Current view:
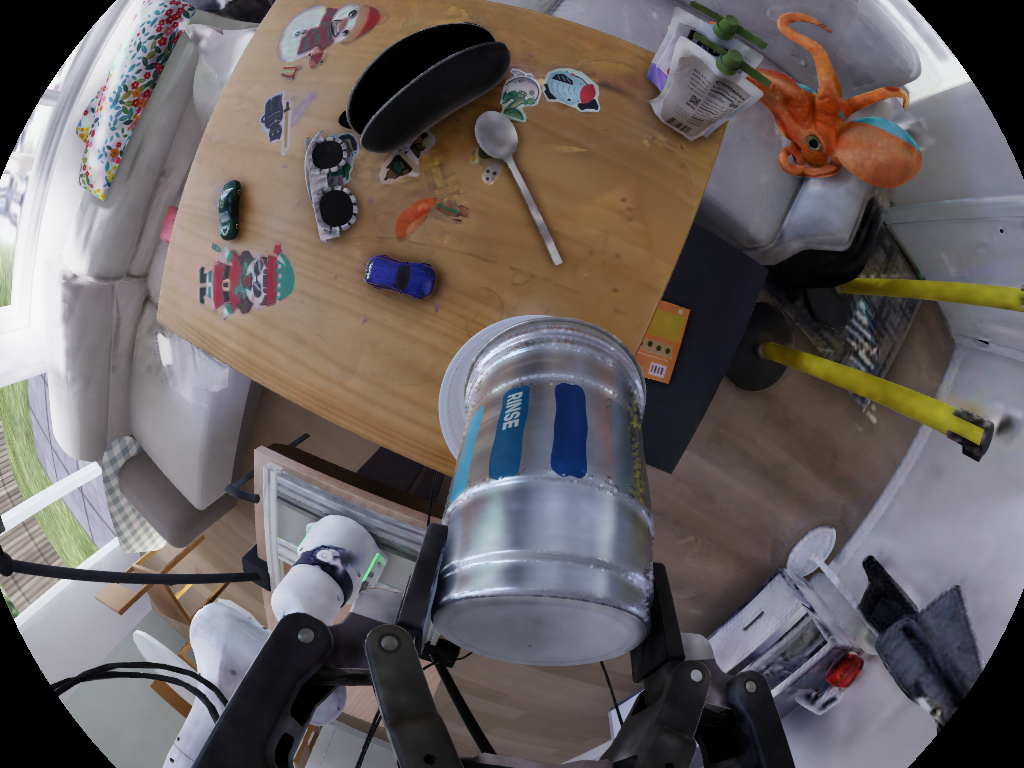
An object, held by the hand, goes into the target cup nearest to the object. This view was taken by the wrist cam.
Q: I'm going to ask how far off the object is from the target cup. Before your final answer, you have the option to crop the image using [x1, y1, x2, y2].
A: [260, 170, 800, 710]
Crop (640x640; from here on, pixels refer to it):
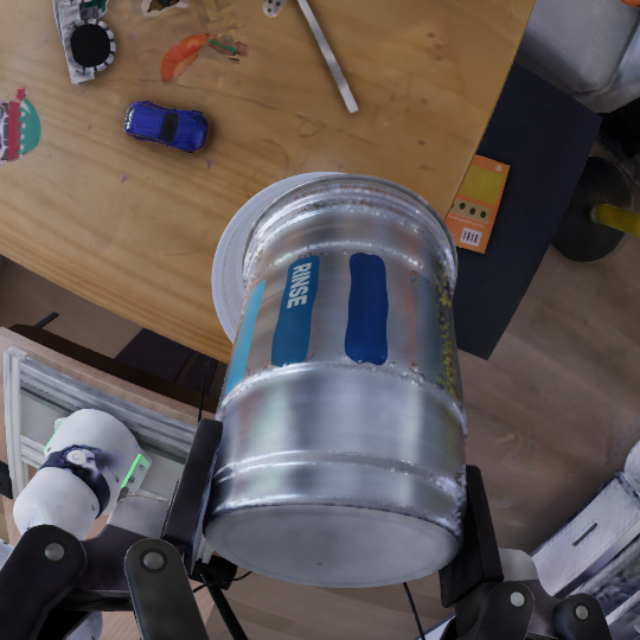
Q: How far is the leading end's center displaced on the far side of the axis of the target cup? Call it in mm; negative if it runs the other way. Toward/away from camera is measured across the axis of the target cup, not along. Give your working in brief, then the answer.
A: Leading end at (349, 274), target cup at (325, 289)
Gap along the axis ≈ 23.3 mm
Pushed straight in, it lands at (347, 260)
Its miss has a component of 27.8 px to the near side
Scale that way ≈ 1.94 px/mm
Offset = 27.8 / 1.94 = 14.3 mm
Answer: -14.3
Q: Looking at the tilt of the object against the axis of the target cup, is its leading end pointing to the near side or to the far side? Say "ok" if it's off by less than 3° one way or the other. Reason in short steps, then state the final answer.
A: If it were straight, the object would be seen about 17° from end-on
It's seen about 35° from end-on
Its rear end leans 35 - 17 = 18° to the far side, so its leading end points to the near side
Answer: near side
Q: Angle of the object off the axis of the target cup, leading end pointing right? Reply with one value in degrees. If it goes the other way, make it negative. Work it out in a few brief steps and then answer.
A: Leading end at (349, 274)
50 mm back along its center line: (345, 355)
If it were straight, that would be at (355, 317)
The difference has a component of 11.4 px left
At about 2.91 px/mm, that's 11.4 / 2.91 = 3.9 mm
Its rear end leans asin(3.9 / 50) = 4° that way, so its leading end points right
Answer: 4
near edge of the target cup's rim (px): (317, 178)
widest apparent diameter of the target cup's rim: 217 px
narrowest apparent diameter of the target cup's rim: 205 px
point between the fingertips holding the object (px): (339, 450)
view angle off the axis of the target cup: 19°
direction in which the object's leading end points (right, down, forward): [0.11, -0.54, 0.84]
